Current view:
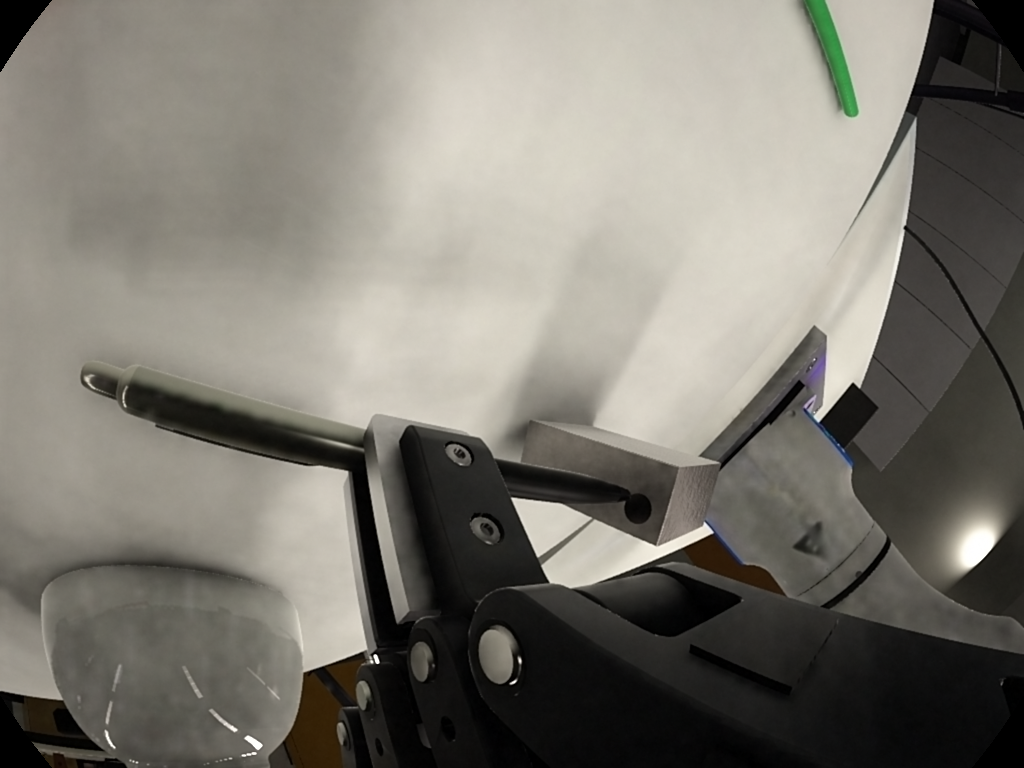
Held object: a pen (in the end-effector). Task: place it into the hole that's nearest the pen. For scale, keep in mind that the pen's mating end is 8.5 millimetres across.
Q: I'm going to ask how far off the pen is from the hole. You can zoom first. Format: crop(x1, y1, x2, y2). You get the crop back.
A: crop(520, 430, 670, 580)
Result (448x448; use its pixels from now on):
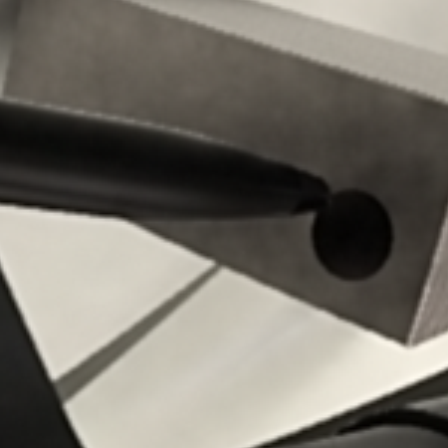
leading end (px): [318, 195]
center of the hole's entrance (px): [351, 235]
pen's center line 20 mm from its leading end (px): [180, 177]
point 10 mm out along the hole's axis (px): [301, 246]
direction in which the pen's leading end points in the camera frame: [0.80, 0.26, 0.54]
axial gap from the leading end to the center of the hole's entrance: 2.6 mm
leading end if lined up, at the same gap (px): [339, 238]
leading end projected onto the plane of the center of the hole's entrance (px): [330, 193]
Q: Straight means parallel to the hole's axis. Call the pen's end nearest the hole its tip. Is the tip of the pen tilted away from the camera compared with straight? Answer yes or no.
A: no
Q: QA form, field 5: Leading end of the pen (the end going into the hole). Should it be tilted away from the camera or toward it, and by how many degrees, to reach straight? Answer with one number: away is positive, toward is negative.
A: 6°
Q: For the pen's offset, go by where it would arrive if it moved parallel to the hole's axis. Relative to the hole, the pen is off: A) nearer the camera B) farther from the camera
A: B
